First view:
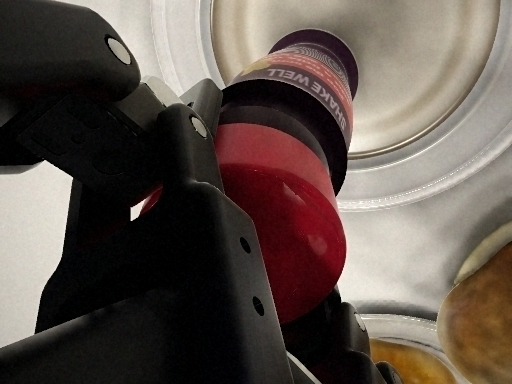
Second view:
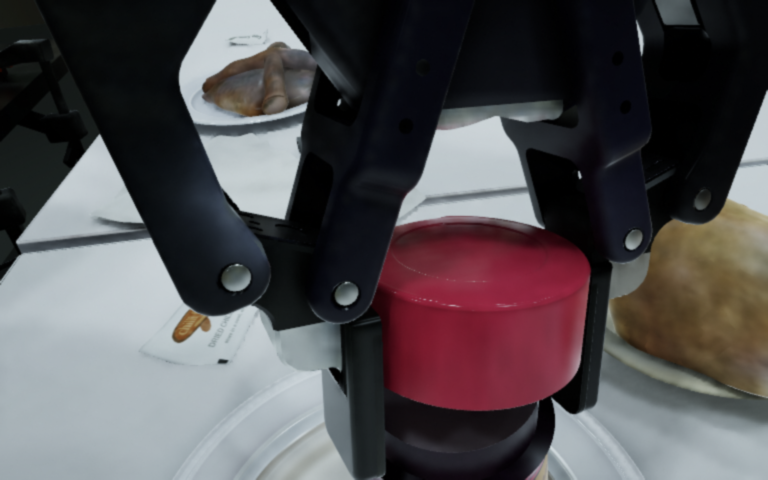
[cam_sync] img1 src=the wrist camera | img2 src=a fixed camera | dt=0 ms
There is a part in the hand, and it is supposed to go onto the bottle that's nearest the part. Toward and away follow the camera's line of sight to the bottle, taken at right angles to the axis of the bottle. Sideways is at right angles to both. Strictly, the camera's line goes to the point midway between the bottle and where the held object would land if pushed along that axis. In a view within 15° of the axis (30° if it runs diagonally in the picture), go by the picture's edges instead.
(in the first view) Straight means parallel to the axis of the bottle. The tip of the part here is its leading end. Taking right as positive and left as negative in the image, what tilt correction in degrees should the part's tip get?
13°
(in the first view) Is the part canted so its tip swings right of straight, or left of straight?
Left
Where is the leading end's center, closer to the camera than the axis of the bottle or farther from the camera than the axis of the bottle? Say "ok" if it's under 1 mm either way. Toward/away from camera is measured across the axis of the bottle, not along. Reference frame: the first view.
farther
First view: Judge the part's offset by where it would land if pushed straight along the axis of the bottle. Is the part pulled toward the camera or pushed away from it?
pushed
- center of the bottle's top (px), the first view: [257, 175]
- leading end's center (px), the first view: [242, 207]
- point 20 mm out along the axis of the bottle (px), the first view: [237, 211]
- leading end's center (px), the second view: [463, 341]
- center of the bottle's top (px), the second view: [449, 375]
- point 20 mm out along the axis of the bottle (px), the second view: [447, 312]
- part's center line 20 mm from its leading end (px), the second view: [467, 258]
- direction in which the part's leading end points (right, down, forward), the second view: [0.01, 0.93, 0.36]
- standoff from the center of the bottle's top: 12.5 mm
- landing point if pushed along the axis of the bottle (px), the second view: [464, 380]
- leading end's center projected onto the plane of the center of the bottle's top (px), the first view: [254, 185]
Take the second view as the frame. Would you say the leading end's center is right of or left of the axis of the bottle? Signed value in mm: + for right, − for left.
+3.5
